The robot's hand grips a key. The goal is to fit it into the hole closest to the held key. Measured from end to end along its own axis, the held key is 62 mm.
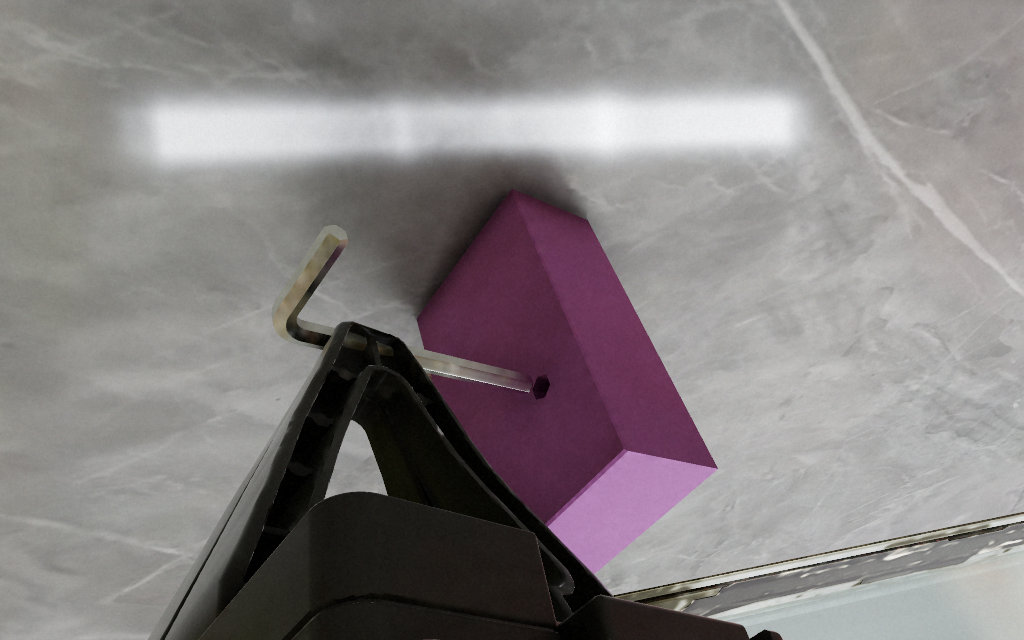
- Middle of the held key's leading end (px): [527, 384]
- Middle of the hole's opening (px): [541, 387]
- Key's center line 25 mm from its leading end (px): [437, 362]
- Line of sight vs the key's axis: 49 degrees
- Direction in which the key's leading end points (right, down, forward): [0.74, 0.23, 0.63]
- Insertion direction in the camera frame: [0.79, 0.23, 0.56]
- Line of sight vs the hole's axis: 52 degrees
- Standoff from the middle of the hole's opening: 3.5 mm
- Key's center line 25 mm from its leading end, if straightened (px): [432, 361]
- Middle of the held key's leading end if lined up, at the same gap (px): [528, 384]
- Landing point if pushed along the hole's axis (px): [540, 387]

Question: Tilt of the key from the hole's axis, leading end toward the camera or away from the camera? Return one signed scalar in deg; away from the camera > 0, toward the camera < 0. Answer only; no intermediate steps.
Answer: +5

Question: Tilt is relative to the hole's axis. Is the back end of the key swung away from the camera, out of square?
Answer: No

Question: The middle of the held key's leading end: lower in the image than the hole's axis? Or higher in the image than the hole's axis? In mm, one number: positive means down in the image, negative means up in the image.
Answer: +0.2
